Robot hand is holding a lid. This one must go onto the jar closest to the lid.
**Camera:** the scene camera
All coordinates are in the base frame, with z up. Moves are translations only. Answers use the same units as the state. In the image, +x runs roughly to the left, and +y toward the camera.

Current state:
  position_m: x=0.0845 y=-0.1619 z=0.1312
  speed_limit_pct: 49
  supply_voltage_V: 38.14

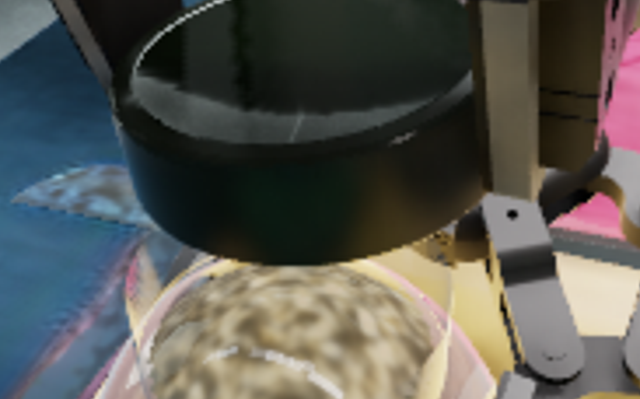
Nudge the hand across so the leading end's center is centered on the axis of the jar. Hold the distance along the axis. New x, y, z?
x=0.0896 y=-0.1534 z=0.1312
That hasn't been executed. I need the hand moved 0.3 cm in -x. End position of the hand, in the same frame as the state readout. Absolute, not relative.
x=0.0815 y=-0.1619 z=0.1312
